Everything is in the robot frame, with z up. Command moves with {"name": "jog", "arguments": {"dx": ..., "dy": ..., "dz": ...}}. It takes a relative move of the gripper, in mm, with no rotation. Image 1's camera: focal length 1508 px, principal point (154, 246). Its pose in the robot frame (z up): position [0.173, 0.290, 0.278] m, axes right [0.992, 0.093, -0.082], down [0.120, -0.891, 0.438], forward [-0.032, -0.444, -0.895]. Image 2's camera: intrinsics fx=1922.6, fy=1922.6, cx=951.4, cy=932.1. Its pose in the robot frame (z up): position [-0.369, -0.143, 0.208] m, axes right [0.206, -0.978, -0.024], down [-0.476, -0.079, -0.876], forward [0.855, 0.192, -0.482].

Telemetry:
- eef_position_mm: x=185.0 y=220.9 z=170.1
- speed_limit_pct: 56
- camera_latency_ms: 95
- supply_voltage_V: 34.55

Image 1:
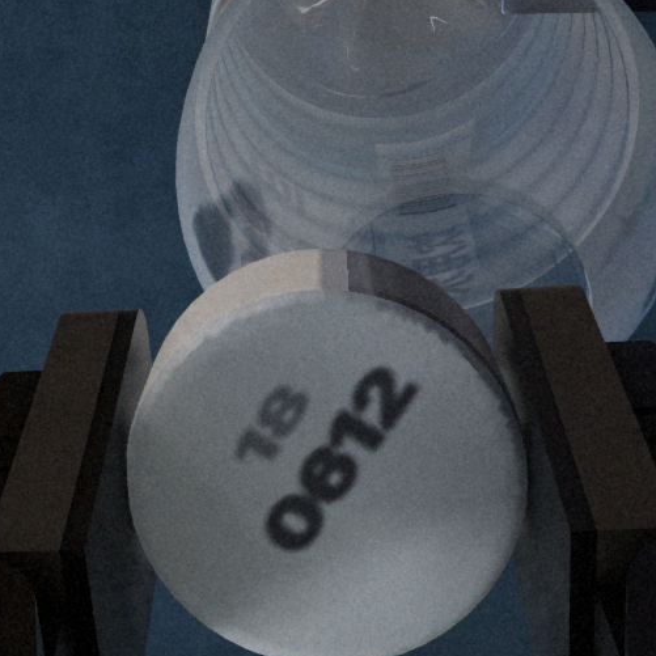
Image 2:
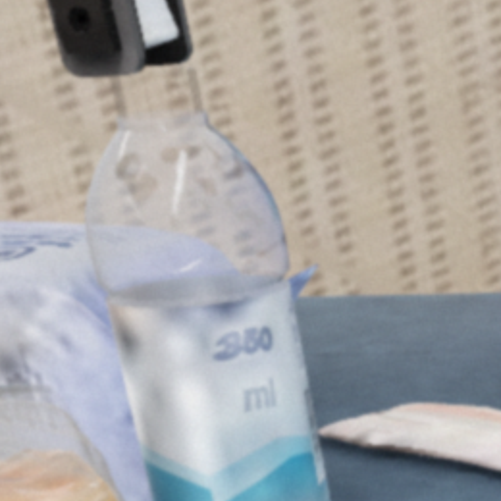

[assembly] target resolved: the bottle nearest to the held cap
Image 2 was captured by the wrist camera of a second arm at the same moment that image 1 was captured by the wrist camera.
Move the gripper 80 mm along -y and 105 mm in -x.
{"name": "jog", "arguments": {"dx": -105.0, "dy": -80.0, "dz": 0.0}}
